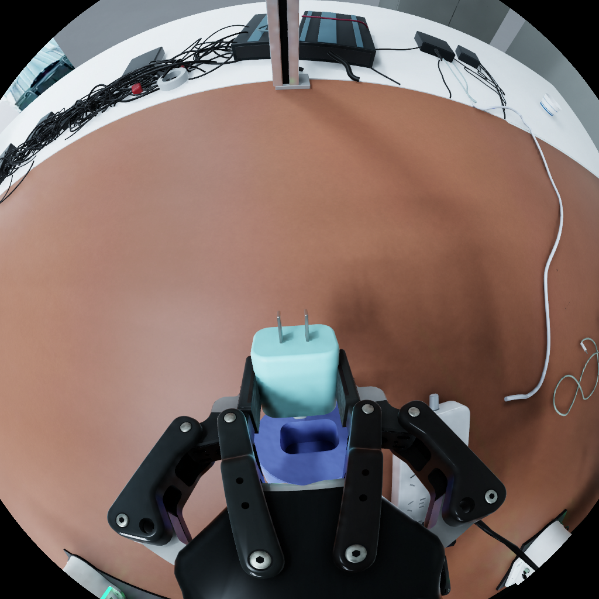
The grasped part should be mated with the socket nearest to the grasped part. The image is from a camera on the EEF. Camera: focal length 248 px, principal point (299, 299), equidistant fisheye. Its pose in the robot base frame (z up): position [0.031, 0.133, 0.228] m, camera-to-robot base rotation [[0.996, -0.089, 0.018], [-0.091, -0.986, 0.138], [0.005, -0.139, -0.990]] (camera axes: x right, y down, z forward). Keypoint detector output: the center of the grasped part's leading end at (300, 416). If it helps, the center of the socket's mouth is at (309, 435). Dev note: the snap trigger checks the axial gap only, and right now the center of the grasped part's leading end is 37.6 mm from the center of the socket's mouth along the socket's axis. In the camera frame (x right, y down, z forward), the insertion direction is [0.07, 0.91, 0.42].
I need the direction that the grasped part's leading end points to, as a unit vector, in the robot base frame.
[-0.03, -0.85, -0.53]

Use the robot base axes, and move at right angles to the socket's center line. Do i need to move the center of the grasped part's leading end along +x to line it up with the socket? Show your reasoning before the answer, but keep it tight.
Move right ≈ 4.9 mm, along [1.00, 0.01, -0.01]
Move to the far side ≈ 9.2 mm, along [-0.01, 0.54, -0.84]
x: 4.9 × 1.0 + 9.2 × -0.01 = 4.8 mm
Answer: yes

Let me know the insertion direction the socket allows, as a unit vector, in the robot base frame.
[0.00, -0.84, -0.54]

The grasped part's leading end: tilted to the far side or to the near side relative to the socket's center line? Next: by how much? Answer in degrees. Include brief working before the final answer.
If it were straight, the grasped part would be seen about 39° from end-on
It's seen about 39° from end-on
Its tail end leans 39 - 39 = 0°
Answer: 0 degrees

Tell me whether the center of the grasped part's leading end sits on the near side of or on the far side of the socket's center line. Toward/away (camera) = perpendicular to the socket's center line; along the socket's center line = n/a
near side

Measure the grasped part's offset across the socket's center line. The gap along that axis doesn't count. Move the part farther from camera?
Yes

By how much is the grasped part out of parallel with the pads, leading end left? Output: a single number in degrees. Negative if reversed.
0

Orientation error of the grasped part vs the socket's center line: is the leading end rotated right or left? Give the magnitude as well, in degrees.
left, 1 degree

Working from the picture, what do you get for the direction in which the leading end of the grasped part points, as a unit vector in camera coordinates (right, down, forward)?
[0.05, 0.91, 0.41]

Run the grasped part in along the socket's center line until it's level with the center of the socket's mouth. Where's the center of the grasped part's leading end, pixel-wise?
(303, 446)

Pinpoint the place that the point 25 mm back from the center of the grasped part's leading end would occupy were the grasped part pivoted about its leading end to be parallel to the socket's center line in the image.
(296, 389)
